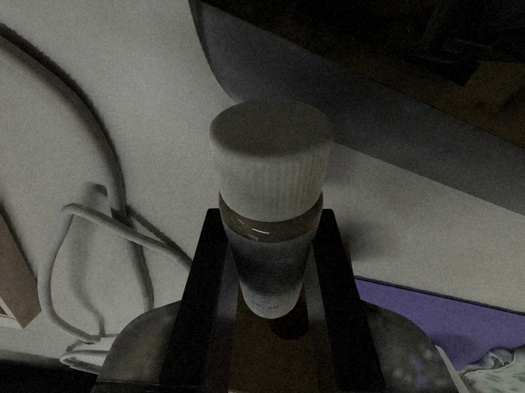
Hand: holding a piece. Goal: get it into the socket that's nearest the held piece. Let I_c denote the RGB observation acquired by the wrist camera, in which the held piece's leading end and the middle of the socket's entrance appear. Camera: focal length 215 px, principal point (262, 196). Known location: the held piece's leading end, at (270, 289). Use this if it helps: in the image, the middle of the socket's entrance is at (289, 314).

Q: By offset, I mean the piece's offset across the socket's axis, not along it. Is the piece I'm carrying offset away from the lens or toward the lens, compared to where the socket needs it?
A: It's offset toward the lens.

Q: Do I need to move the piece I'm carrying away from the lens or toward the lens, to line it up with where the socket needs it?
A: I need to move it away from the lens.

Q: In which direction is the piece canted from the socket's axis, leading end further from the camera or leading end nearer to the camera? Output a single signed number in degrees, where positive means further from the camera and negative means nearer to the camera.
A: 16

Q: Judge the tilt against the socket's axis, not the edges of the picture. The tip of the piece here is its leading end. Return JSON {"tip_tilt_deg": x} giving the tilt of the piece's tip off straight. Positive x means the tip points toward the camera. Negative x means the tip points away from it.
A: {"tip_tilt_deg": -16}

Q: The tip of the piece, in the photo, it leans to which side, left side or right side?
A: left

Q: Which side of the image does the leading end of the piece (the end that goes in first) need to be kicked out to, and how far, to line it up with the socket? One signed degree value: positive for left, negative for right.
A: -8°

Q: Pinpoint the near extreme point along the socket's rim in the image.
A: (298, 337)

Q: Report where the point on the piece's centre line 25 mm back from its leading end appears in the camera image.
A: (270, 263)

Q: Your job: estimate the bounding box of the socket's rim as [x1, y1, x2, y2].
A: [267, 293, 312, 339]

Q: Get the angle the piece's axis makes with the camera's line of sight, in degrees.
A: 19°

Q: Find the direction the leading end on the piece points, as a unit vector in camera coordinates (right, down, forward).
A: [0.03, 0.68, 0.73]

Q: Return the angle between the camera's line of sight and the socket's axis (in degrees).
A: 28°

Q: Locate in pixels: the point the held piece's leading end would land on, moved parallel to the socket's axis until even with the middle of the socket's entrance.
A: (287, 331)

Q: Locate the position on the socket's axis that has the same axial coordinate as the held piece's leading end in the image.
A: (274, 271)

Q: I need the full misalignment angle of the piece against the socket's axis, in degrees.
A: 18°
